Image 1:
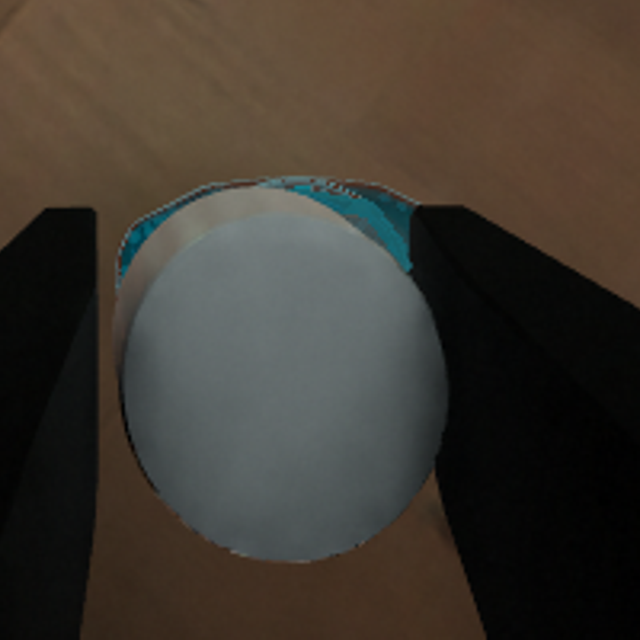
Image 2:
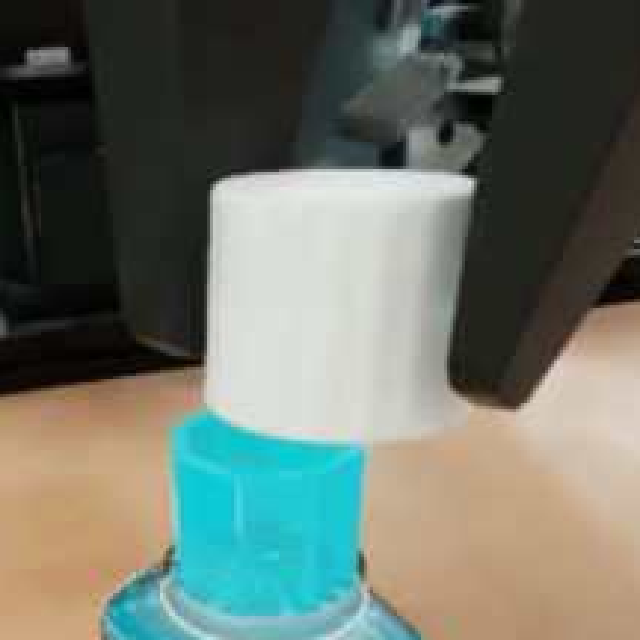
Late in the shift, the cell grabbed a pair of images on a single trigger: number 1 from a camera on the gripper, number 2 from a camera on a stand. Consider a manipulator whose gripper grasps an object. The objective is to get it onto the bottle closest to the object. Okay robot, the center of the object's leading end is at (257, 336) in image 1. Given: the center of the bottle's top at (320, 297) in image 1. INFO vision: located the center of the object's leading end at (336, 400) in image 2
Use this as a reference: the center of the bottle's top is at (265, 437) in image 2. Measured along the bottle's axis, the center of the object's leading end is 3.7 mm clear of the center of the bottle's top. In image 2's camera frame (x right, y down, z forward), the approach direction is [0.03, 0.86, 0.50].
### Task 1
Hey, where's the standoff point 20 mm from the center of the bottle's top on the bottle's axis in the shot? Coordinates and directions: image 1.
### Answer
(352, 315)
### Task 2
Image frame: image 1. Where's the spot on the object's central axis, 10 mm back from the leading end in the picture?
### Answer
(271, 361)
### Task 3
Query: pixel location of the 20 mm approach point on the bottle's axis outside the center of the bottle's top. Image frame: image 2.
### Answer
(269, 210)
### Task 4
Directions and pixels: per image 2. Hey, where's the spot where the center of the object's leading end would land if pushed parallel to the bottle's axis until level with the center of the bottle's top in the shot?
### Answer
(333, 439)
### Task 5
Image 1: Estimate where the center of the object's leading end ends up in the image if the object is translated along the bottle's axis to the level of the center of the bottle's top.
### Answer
(254, 332)
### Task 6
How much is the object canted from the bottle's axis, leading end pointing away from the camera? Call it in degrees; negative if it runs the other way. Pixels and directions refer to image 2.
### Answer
-5
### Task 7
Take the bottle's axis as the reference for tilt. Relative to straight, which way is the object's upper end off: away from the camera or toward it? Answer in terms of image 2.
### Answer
Its upper end is off away from the camera.
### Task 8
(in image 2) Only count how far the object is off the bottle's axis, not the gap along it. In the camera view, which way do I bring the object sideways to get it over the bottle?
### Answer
To the left
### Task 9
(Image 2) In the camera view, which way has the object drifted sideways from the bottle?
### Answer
To the right
